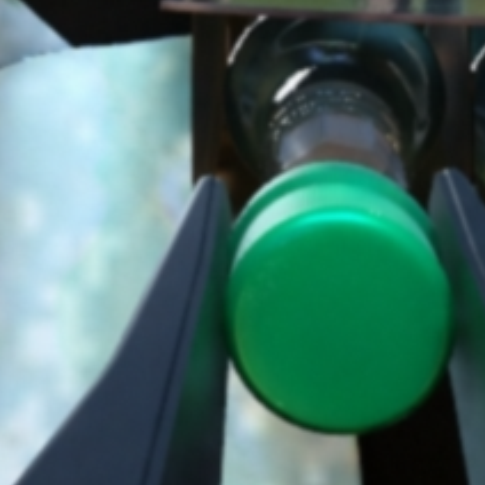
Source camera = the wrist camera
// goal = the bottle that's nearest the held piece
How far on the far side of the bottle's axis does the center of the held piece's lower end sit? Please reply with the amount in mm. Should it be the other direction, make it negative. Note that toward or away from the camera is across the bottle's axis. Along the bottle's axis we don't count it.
-1.5

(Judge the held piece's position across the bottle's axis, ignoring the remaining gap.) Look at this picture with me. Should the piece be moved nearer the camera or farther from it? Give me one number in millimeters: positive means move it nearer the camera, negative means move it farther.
-1.5 mm

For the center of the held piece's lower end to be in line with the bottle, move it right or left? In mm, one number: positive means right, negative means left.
1.0

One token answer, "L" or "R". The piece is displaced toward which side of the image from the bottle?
L

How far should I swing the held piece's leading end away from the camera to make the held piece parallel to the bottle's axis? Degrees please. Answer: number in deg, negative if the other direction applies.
-2

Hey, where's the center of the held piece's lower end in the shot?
(332, 262)

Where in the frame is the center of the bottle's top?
(337, 200)

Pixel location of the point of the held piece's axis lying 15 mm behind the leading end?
(337, 309)

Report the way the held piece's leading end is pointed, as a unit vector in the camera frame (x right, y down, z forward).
[0.08, -0.07, 0.99]

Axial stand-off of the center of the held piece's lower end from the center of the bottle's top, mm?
28.5 mm

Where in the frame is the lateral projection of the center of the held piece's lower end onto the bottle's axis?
(341, 273)

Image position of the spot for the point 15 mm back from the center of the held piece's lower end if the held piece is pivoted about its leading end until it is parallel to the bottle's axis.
(333, 314)

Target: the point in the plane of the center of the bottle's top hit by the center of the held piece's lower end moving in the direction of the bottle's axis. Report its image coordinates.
(330, 190)
